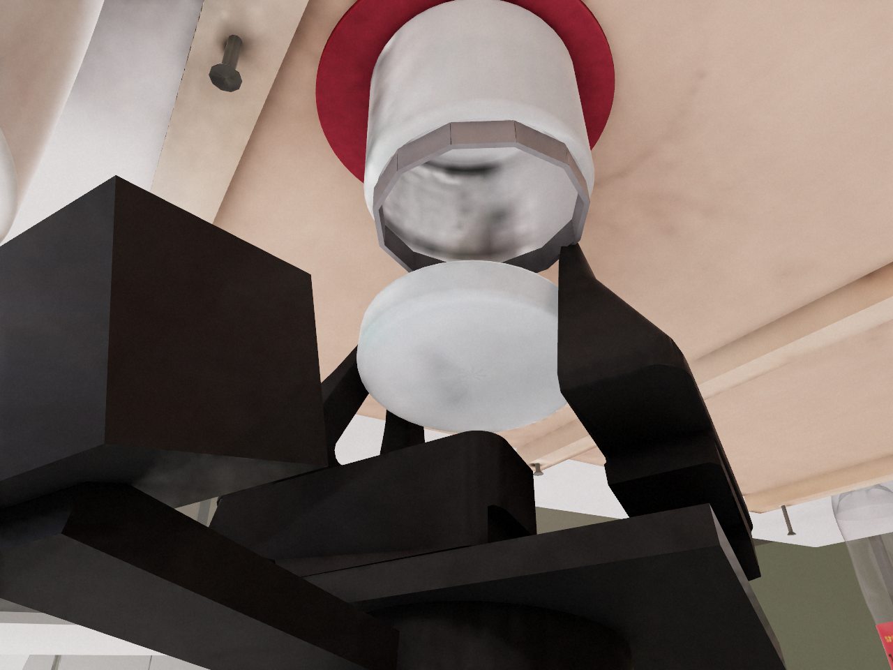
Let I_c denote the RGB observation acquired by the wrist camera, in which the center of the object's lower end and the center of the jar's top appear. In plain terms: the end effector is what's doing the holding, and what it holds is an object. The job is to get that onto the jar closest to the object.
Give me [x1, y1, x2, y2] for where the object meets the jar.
[270, 20, 730, 480]
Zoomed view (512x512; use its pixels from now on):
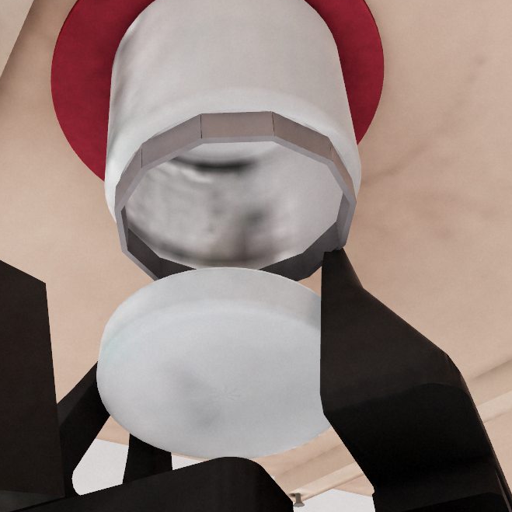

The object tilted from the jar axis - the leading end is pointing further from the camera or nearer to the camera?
Further

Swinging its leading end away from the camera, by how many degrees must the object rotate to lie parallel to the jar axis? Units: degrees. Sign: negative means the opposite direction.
-10

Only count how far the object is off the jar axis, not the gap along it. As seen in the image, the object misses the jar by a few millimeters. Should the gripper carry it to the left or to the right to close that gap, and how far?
To the right, 4.1 mm

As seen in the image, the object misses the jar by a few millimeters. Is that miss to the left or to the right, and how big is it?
To the left, 4.1 mm

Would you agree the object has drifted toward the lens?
No

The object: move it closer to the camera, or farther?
Closer

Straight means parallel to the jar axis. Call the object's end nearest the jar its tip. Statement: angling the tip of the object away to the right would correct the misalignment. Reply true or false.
false

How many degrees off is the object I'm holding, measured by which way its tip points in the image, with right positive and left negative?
2°
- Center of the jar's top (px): x=234, y=227
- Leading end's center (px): x=224, y=359
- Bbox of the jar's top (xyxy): [114, 135, 354, 296]
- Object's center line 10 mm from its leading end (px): x=224, y=391
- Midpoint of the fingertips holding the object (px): x=235, y=302
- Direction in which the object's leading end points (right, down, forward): [0.03, -0.76, 0.65]
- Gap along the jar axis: 19.2 mm
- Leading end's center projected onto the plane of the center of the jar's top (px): x=221, y=295
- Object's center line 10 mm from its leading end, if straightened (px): x=226, y=395
